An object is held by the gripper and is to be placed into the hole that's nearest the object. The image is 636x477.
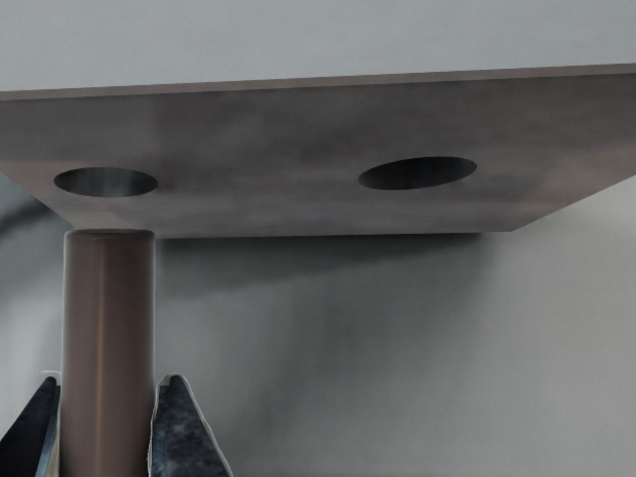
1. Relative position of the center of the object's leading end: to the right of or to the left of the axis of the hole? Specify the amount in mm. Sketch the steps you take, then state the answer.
Leading end at (110, 230), hole at (106, 183)
Gap along the axis ≈ 5.9 mm
Pushed straight in, it lands at (111, 187)
Its miss has a component of 4.5 px to the right
Scale that way ≈ 7.43 px/mm
Offset = 4.5 / 7.43 = 0.6 mm
Answer: Right, 0.6 mm

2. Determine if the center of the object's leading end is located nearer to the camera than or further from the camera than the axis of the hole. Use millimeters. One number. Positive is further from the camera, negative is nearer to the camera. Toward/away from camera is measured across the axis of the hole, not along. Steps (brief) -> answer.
Leading end at (110, 230), hole at (106, 183)
Gap along the axis ≈ 5.9 mm
Pushed straight in, it lands at (111, 187)
Its miss has a component of 3.4 px further from the camera
Scale that way ≈ 1.6 px/mm
Offset = 3.4 / 1.6 = 2.1 mm
Answer: 2.1

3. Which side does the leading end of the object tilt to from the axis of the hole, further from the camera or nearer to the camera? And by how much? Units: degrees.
Nearer, 11°

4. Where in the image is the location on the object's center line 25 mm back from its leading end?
(107, 430)

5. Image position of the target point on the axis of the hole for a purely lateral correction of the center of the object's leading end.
(105, 228)

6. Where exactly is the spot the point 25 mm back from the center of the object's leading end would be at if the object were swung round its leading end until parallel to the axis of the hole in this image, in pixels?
(106, 438)
